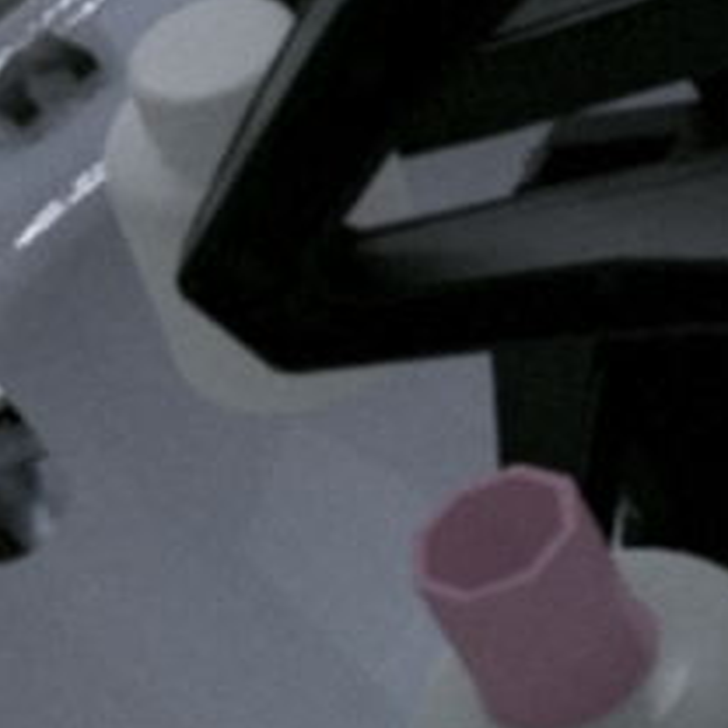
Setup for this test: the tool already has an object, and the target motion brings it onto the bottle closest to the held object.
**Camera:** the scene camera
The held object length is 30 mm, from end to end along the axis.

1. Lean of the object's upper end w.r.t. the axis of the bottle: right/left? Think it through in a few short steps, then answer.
Leading end at (301, 316)
20 mm back along its center line: (241, 140)
If it were straight, that would be at (195, 139)
The difference has a component of 39.7 px right
At about 12.2 px/mm, that's 39.7 / 12.2 = 3.3 mm
Its upper end leans asin(3.3 / 20) = 9° that way, so its leading end points left
Answer: right
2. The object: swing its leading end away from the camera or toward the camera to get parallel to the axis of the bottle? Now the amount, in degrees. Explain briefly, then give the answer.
If it were straight, the object would be seen about 59° from end-on
It's seen about 49° from end-on
Its upper end leans 59 - 49 = 10° toward the camera, so its leading end points away from the camera
Answer: 10° toward
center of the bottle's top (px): (492, 532)
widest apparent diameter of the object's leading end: 267 px
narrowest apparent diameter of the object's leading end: 174 px
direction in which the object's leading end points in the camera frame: [0.27, 0.62, 0.73]
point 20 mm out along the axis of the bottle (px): (408, 386)
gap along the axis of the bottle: 33.1 mm
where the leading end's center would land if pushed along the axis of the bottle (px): (451, 565)
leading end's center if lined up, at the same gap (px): (347, 280)
